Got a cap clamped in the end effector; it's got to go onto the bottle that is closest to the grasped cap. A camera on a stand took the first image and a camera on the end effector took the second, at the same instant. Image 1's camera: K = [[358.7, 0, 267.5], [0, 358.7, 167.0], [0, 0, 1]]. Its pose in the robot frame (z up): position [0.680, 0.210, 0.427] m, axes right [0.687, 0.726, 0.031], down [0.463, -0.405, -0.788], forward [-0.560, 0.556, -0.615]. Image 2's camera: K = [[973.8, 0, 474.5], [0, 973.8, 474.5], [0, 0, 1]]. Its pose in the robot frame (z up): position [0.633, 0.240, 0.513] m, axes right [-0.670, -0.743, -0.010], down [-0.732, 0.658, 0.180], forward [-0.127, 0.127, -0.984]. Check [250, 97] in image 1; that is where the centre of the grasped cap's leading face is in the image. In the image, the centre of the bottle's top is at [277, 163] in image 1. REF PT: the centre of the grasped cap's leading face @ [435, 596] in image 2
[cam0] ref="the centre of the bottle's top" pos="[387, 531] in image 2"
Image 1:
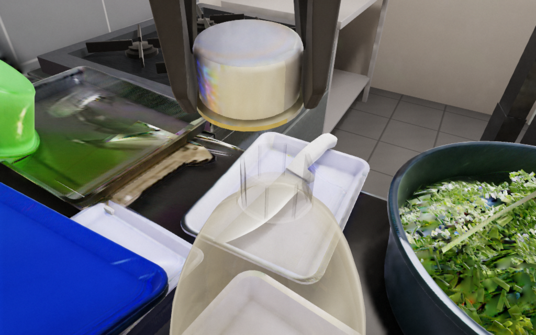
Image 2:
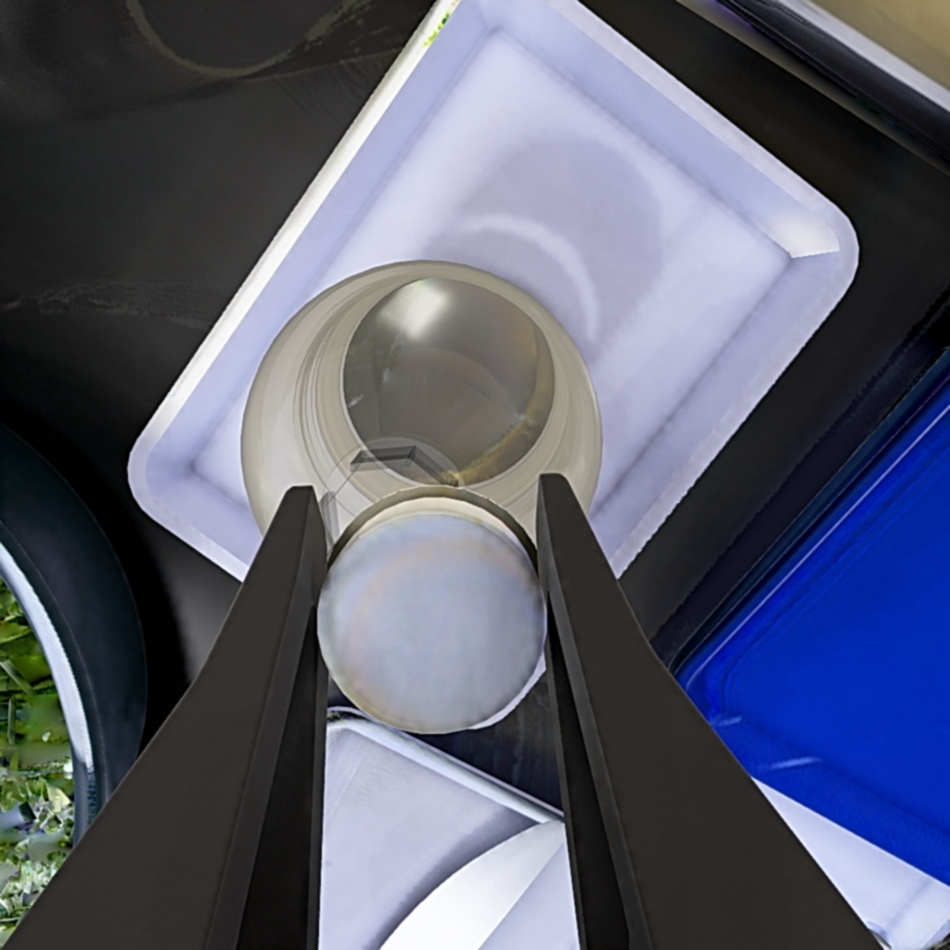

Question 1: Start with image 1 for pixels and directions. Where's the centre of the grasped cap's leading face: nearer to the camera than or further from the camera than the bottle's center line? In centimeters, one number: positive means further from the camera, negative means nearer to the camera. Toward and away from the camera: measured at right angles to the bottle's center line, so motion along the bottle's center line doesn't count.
0.43
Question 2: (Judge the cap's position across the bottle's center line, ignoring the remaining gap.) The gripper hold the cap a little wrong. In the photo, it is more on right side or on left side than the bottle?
Left side
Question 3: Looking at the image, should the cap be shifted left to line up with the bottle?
No
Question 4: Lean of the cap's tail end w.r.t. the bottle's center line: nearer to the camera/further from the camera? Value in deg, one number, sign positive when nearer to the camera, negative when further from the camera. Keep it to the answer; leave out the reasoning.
6.1
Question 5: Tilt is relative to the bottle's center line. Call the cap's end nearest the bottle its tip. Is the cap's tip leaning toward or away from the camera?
It's leaning away from the camera.
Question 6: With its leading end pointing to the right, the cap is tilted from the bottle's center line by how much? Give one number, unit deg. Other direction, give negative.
1.4
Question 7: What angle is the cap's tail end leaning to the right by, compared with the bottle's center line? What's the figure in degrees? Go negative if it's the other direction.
-1.4
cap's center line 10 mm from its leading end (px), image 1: [248, 67]
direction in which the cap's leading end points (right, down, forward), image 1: [-0.01, 0.72, 0.70]
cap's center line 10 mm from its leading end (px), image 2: [433, 611]
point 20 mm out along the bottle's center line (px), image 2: [373, 563]
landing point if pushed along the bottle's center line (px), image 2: [441, 558]
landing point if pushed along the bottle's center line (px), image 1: [249, 155]
